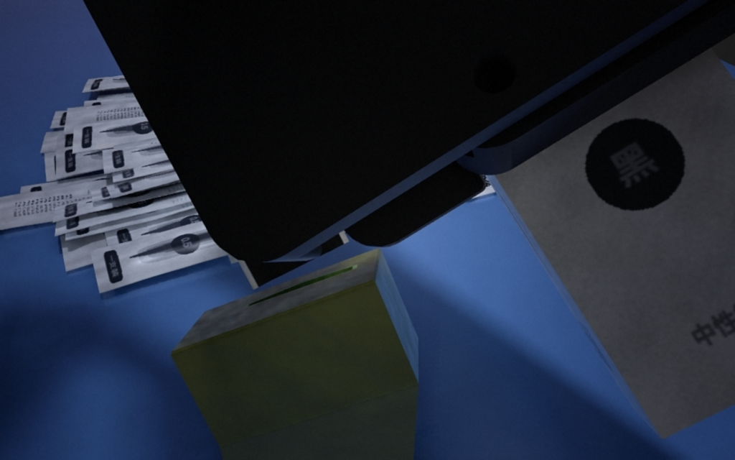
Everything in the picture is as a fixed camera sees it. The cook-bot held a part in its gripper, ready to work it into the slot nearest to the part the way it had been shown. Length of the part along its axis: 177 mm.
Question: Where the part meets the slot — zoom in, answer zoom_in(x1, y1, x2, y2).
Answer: zoom_in(180, 200, 420, 440)
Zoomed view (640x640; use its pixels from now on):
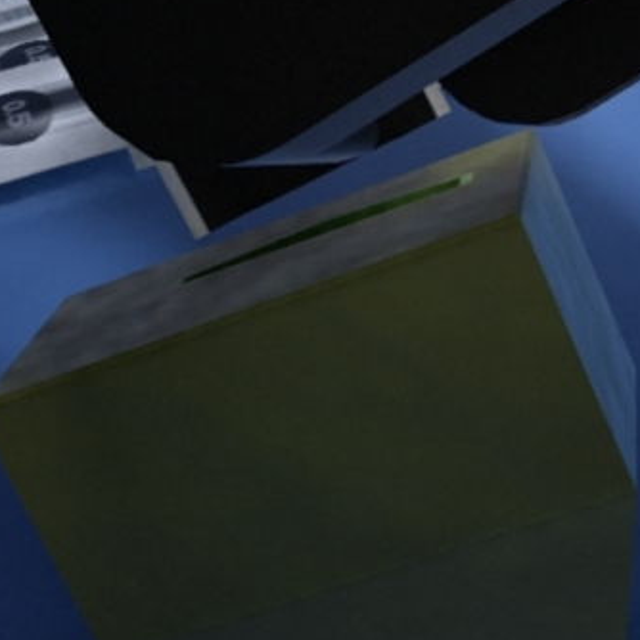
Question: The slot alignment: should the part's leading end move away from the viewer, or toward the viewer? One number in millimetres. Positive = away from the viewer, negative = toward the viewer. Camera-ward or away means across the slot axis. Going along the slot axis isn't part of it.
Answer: +2.5
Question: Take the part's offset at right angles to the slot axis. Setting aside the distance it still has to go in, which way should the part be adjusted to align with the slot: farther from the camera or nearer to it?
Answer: Farther
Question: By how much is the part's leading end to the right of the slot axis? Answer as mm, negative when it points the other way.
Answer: +2.3
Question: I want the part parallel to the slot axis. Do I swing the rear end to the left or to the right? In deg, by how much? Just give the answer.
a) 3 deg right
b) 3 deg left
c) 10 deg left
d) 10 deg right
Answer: a
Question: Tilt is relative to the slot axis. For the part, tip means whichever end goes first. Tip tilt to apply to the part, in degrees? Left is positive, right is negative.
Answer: +3°
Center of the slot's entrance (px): (320, 228)
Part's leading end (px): (324, 174)
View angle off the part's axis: 77 deg
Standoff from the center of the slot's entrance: 5.1 mm
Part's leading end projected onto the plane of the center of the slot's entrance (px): (346, 224)
